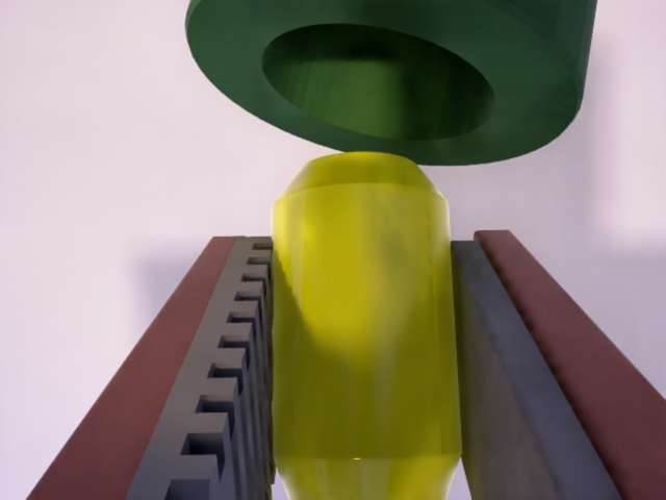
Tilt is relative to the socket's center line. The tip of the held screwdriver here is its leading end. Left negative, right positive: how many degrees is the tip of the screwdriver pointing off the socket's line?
-14°
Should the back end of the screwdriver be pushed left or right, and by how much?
Left, 14°
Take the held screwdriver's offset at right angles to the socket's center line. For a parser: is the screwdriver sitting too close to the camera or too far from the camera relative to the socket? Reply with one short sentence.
It is too far from the camera.
